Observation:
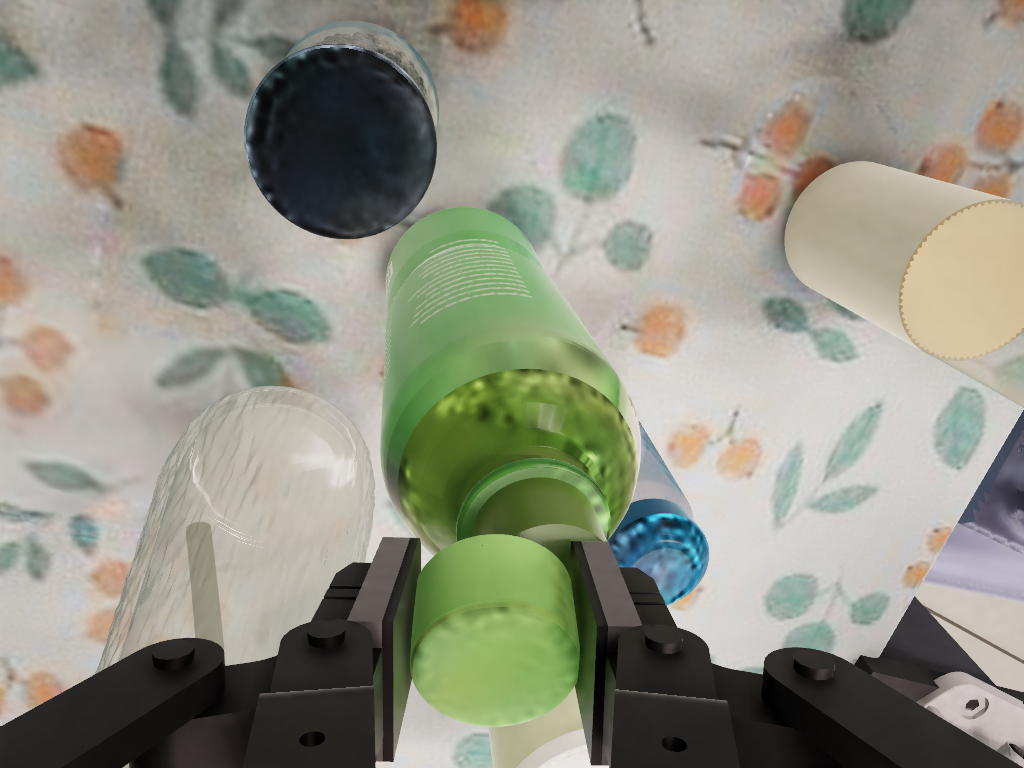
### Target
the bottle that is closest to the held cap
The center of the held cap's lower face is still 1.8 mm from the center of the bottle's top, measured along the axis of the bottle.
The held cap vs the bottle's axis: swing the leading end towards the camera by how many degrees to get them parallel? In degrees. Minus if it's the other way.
-4
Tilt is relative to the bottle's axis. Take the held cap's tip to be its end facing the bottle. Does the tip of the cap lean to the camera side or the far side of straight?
It leans to the camera side, by 4°.
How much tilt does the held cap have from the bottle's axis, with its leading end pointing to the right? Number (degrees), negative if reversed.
6
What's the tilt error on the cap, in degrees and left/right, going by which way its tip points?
6° right
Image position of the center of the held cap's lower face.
[493, 596]
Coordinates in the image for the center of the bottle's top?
[549, 583]
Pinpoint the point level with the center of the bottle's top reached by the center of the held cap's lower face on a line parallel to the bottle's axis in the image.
[492, 590]
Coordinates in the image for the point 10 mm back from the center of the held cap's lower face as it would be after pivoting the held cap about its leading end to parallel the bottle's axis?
[500, 632]
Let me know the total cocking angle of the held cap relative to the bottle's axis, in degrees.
7
